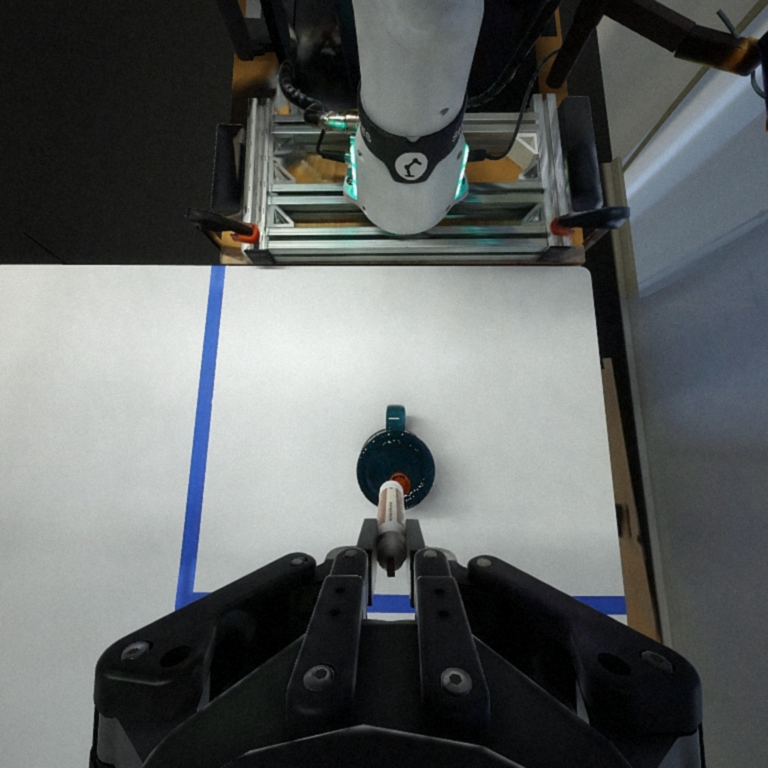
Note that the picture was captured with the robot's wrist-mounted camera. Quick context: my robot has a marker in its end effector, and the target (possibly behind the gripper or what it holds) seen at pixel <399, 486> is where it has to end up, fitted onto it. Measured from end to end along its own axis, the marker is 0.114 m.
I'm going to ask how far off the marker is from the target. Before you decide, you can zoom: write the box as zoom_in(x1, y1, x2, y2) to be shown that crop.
zoom_in(350, 430, 450, 530)
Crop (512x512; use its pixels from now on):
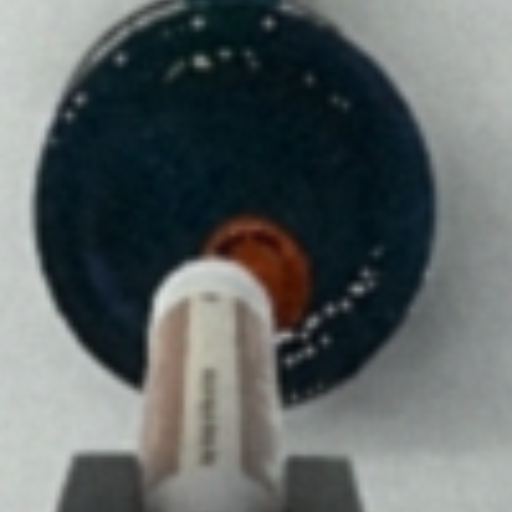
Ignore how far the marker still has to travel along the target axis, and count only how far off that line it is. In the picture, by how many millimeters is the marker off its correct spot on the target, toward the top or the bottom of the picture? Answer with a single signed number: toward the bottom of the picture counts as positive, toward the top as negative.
+2 mm
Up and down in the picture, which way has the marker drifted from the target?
Down
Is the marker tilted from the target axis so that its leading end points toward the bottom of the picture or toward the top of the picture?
up
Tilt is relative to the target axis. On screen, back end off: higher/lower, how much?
Lower, 5°
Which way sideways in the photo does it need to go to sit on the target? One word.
right
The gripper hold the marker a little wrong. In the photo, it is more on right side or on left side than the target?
Left side
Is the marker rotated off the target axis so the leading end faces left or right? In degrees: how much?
1° right
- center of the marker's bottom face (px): (212,319)
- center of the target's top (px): (255,290)
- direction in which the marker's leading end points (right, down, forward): [0.03, 0.07, 1.00]
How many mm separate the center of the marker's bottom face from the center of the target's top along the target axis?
Unclear when looking along the axis: roughly 0 to 20 mm. A side view would settle it.
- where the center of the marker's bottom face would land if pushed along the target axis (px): (210,305)
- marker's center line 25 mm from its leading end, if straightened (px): (216,357)
